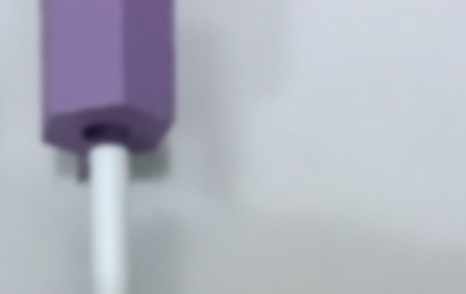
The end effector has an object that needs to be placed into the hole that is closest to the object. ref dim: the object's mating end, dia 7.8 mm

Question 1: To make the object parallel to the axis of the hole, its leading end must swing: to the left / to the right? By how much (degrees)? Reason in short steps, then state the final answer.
Leading end at (108, 152)
20 mm back along its center line: (109, 254)
If it were straight, that would be at (109, 254)
The difference has a component of 0.3 px to the left
At about 5.07 px/mm, that's 0.3 / 5.07 = 0.1 mm
Its rear end leans asin(0.1 / 20) = 0° that way
Answer: 0 deg
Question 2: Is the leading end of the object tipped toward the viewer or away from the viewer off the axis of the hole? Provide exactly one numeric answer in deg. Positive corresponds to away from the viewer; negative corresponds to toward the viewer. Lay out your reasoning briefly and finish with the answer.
If it were straight, the object would be seen about 68° from end-on
It's seen about 70° from end-on
Its rear end leans 70 - 68 = 2° away from the viewer, so its leading end points toward the viewer
Answer: -2
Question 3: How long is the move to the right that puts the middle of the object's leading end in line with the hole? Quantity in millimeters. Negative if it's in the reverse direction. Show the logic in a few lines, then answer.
Leading end at (108, 152), hole at (106, 133)
Gap along the axis ≈ 4.3 mm
Pushed straight in, it lands at (108, 130)
Its miss has a component of 2.2 px to the right
Scale that way ≈ 5.07 px/mm
Offset = 2.2 / 5.07 = 0.4 mm
Answer: -0.4
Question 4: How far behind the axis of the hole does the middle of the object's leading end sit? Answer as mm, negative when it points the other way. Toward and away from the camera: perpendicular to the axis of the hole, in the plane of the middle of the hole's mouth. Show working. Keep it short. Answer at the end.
Leading end at (108, 152), hole at (106, 133)
Gap along the axis ≈ 4.3 mm
Pushed straight in, it lands at (108, 130)
Its miss has a component of 3.4 px toward the viewer
Scale that way ≈ 2.12 px/mm
Offset = 3.4 / 2.12 = 1.6 mm
Answer: -1.6
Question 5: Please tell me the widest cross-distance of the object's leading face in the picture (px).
38 px
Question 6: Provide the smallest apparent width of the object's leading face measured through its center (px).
14 px
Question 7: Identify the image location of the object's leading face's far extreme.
(108, 159)
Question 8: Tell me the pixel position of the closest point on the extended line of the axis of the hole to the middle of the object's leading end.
(106, 155)
